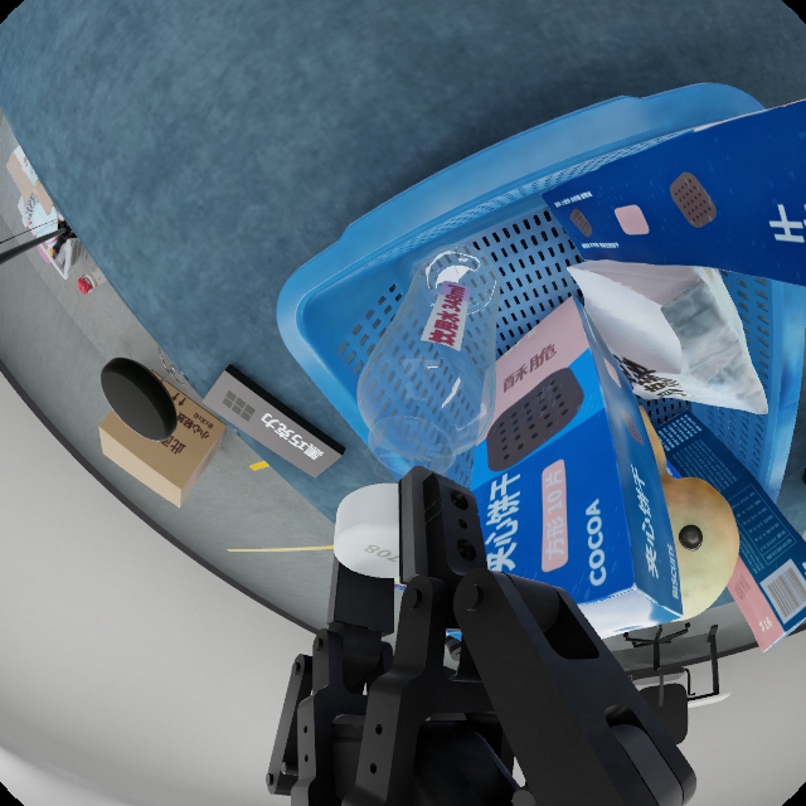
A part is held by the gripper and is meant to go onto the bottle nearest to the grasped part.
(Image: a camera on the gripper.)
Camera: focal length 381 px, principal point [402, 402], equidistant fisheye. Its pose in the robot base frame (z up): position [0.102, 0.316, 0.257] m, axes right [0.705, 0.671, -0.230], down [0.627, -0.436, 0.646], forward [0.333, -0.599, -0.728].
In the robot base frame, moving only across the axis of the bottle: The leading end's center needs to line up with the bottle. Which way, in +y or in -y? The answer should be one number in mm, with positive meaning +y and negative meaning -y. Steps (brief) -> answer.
Move right ≈ 0.5 mm, along [0.83, 0.55, 0.00]
Move away from the camera ≈ -5.7 mm, along [0.55, -0.83, 0.00]
y: 0.5 × 0.55 + -5.7 × -0.83 = 5.0 mm
So: +5.0
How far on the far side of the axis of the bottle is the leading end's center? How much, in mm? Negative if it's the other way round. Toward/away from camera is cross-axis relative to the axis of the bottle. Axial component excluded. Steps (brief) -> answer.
Leading end at [389, 514], bottle at [406, 464]
Gap along the axis ≈ 18.3 mm
Pushed straight on, it lands at [402, 473]
Its miss has a component of 9.4 px away from the camera
Scale that way ≈ 1.65 px/mm
Offset = 9.4 / 1.65 = 5.7 mm
So: +5.7
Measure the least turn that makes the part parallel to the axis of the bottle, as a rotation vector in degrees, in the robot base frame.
[12, -8, 0]
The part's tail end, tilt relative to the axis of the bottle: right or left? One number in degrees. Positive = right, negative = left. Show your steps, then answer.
Leading end at [389, 514]
10 mm back along its center line: [389, 538]
If it were straight, that would be at [382, 538]
The difference has a component of 7.2 px right
At about 3.06 px/mm, that's 7.2 / 3.06 = 2.4 mm
Its tail end leans asin(2.4 / 10) = 14° that way, so its leading end points left
So: +14
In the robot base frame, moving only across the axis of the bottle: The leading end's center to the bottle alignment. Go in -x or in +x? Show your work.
Move right ≈ 0.5 mm, along [0.83, 0.55, 0.00]
Move away from the camera ≈ -5.7 mm, along [0.55, -0.83, 0.00]
x: 0.5 × 0.83 + -5.7 × 0.55 = -2.7 mm
So: -x
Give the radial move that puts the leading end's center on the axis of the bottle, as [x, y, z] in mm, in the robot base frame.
[-2.7, 5.1, 0.0]
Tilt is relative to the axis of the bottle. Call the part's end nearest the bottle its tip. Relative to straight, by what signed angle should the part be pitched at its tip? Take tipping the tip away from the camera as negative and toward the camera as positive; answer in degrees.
+6°
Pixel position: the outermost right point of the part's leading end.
[440, 518]
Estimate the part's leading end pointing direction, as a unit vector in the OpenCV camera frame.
[-0.02, -0.62, 0.79]
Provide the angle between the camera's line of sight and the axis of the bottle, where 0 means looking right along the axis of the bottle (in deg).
52°
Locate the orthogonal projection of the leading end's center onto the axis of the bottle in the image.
[394, 506]
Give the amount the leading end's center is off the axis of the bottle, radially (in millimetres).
5.7 mm
